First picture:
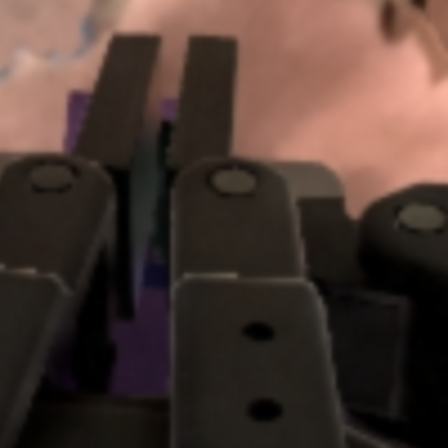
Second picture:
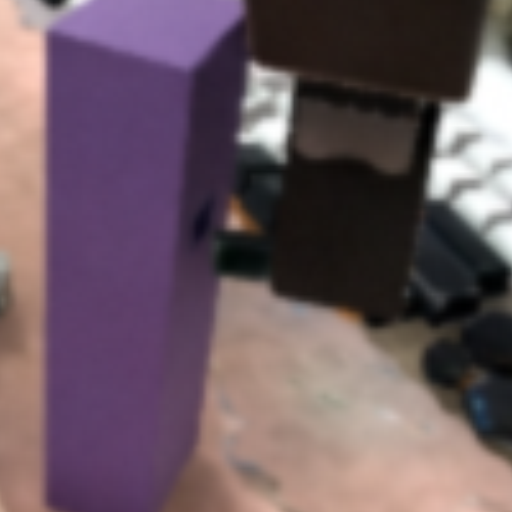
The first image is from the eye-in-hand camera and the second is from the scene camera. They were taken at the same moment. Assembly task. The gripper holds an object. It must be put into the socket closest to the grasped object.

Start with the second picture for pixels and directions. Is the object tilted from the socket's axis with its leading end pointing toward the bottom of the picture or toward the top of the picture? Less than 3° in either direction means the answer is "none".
Down
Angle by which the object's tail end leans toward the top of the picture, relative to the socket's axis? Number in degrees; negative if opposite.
6.8
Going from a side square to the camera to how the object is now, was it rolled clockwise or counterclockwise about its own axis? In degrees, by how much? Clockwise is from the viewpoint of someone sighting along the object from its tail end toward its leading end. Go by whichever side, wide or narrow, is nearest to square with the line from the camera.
Hard to tell from this view: probably between 14.0° counterclockwise and 62.0° counterclockwise. A closer look or another angle would help.
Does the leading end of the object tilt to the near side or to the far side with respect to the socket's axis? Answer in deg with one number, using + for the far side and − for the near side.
2.2
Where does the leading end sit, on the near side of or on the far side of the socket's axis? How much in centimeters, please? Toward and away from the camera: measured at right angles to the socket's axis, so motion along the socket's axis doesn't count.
Far side, 0.3 cm
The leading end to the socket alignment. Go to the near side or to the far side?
Near side
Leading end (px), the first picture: (172,251)
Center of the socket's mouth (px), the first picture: (172,276)
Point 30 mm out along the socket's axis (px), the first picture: (190,84)
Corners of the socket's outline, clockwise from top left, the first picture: (137,261), (205,264), (209,291), (138,288)
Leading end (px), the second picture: (209,247)
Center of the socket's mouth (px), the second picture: (203,222)
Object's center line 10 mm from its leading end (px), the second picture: (266,257)
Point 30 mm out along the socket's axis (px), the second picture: (375,273)
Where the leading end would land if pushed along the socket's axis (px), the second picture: (200,245)
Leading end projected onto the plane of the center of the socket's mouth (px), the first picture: (171,260)
